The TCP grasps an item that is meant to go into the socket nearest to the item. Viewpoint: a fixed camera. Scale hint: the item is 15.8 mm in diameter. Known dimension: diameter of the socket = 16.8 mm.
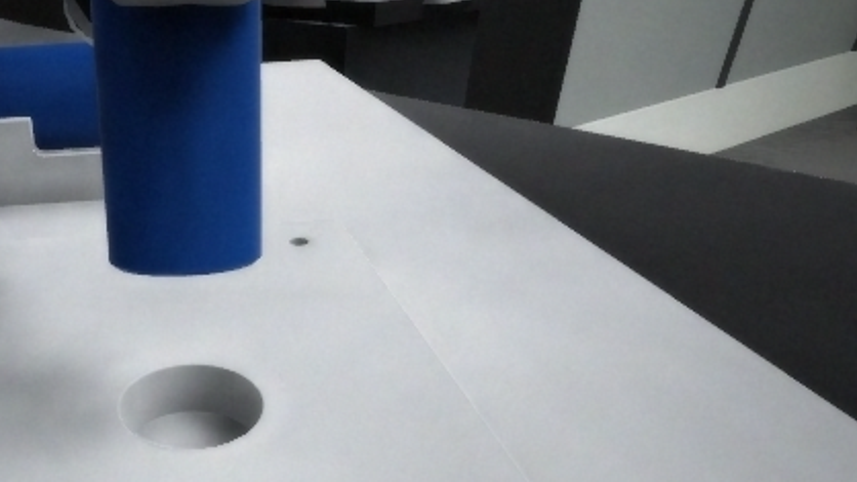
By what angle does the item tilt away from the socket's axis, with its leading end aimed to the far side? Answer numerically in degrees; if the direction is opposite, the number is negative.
-13
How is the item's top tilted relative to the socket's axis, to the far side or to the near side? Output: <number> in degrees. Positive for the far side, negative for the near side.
13
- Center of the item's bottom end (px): [185, 260]
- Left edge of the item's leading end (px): [109, 264]
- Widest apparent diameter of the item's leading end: 152 px
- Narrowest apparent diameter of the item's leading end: 30 px
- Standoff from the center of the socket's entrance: 18.0 mm
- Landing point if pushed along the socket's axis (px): [190, 402]
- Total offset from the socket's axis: 0.0 mm
